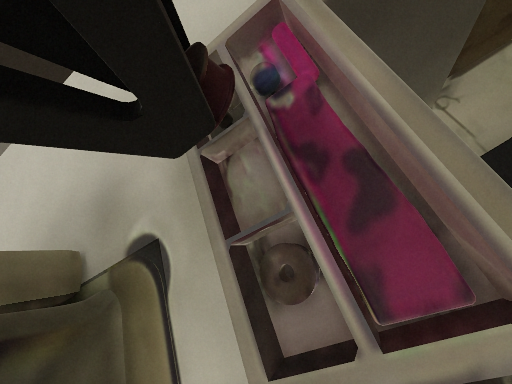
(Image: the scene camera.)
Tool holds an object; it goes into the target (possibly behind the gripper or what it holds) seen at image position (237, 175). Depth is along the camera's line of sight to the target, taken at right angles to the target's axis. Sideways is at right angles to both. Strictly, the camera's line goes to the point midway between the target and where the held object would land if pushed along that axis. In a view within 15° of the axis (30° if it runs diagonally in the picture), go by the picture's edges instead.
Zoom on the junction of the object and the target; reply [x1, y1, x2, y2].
[120, 30, 390, 300]
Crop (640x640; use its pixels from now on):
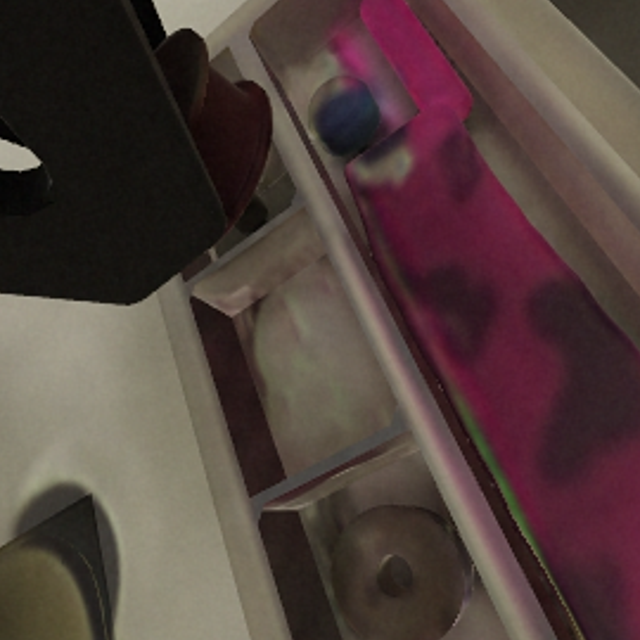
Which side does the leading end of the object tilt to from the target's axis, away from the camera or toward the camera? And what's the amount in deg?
toward, 13.2°
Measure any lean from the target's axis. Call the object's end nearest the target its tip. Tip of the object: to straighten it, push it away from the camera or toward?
Away
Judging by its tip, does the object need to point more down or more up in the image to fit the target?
down
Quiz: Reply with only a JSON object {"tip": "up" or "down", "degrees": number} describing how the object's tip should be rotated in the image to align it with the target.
{"tip": "down", "degrees": 10.0}
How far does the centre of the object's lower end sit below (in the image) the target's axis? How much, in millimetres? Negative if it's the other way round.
-14
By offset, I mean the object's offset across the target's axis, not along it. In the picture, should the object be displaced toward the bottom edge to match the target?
Yes
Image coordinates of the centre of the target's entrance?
[278, 344]
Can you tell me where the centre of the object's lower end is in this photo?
[213, 172]
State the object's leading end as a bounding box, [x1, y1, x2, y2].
[165, 84, 273, 258]
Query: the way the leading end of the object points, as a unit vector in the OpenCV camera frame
[0.68, 0.21, 0.71]
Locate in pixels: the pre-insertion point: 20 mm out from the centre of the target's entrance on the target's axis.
[202, 300]
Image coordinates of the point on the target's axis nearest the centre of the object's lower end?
[142, 266]
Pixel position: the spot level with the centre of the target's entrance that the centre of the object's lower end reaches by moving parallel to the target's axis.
[328, 283]
